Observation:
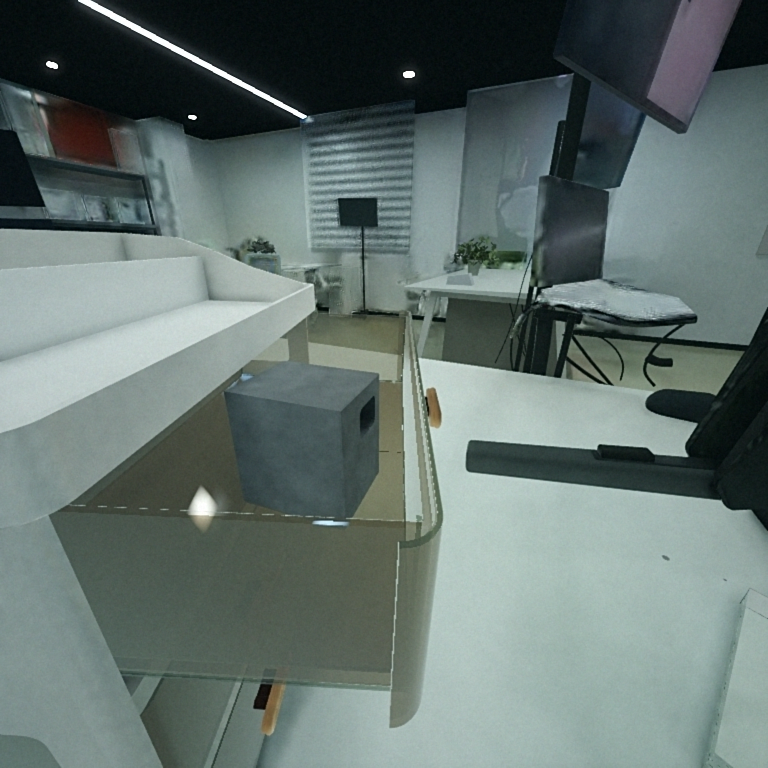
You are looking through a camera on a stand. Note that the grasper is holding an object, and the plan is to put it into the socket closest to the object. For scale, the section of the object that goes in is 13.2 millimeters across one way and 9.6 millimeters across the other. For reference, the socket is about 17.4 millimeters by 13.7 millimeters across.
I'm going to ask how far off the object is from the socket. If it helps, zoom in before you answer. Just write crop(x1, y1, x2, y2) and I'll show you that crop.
crop(330, 220, 660, 550)
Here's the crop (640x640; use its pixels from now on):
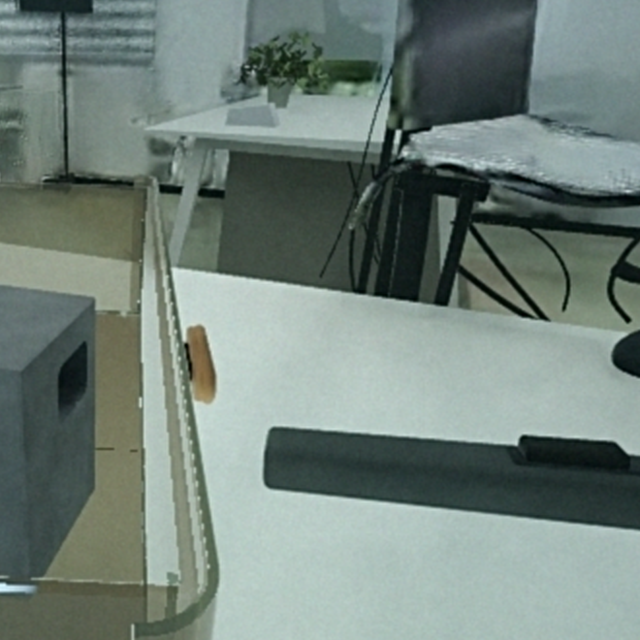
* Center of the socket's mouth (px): [73, 381]
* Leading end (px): [263, 456]
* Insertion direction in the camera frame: [-0.94, -0.13, 0.30]
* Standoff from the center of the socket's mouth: 41.8 mm
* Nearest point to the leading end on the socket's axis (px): [268, 415]
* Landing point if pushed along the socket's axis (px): [73, 419]
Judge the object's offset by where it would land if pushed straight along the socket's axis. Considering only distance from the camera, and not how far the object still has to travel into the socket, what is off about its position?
It is too far from the camera
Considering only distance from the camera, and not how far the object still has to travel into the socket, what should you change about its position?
Move it closer to the camera
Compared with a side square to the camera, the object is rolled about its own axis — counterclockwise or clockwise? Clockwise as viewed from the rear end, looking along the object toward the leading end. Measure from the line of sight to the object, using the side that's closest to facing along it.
Counterclockwise
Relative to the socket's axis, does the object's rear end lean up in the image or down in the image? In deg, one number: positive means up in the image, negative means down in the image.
+5.5
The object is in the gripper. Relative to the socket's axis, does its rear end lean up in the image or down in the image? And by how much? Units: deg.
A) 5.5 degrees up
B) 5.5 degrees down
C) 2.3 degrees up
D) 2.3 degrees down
A
